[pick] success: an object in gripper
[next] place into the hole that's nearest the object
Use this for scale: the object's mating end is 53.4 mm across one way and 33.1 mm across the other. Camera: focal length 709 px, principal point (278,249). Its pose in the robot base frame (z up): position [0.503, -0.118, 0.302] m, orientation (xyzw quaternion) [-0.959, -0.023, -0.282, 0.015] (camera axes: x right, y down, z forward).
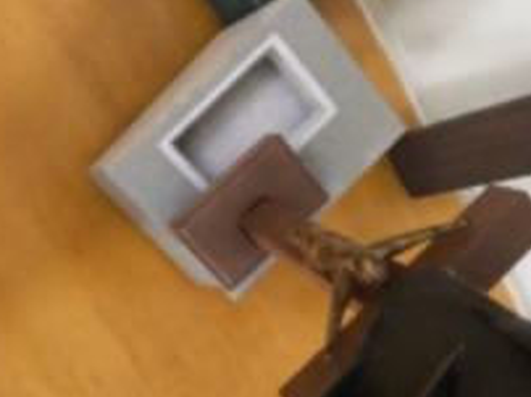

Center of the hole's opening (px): (251,127)
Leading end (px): (244,209)
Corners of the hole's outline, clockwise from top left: (169,142), (272,43), (328,112), (230,207)
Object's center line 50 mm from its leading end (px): (285,228)
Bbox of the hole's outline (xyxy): [169, 43, 328, 207]
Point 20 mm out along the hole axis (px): (265,128)
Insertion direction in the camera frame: [-0.30, -0.19, 0.93]
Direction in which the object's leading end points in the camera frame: [-0.31, -0.18, 0.93]
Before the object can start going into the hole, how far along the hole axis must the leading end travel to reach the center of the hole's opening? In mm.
Hard to tell at this size: about 1 to 30 mm. A closer look would help.
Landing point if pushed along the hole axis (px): (238,206)
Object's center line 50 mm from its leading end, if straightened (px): (285,231)
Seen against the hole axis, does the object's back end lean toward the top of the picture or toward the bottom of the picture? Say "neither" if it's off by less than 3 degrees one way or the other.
neither
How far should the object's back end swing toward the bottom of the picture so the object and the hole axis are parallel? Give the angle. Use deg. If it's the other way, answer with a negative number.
0.9
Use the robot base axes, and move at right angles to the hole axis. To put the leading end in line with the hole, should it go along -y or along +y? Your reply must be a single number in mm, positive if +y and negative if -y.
30.6
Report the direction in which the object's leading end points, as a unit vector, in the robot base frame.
[0.24, 0.21, -0.95]
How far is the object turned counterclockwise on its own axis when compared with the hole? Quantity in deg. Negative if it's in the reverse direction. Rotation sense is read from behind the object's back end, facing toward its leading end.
-2.3
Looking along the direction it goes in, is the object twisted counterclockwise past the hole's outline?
No.
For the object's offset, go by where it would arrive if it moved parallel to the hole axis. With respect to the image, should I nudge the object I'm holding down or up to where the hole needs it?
up
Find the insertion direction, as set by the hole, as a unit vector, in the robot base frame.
[0.24, 0.22, -0.95]
